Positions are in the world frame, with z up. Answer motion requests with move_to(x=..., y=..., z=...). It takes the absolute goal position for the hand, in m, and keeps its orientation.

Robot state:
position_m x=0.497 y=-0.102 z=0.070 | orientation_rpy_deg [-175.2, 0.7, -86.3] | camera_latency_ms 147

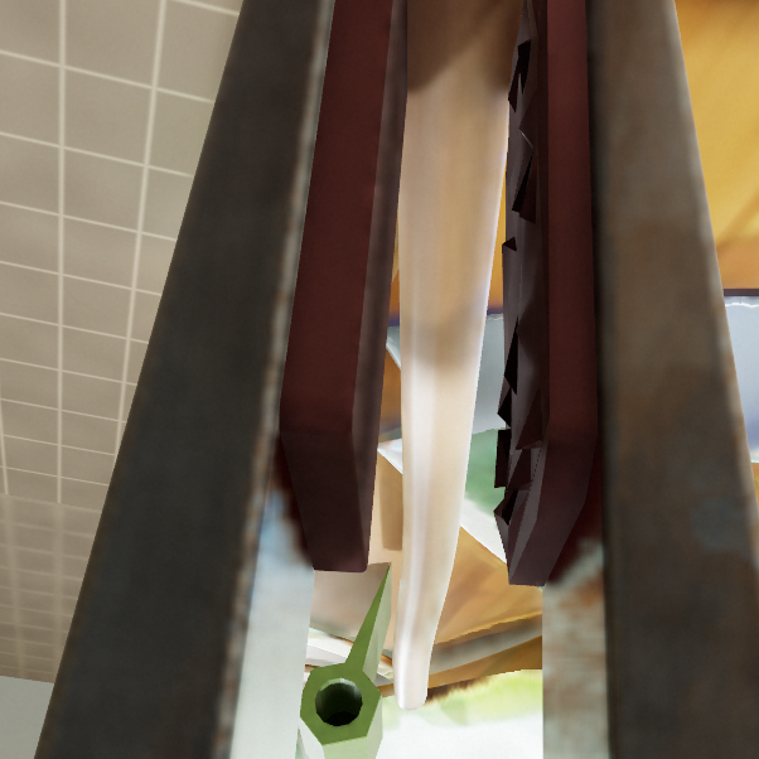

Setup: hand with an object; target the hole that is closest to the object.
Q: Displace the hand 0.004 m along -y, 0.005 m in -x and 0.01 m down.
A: move_to(x=0.492, y=-0.106, z=0.060)
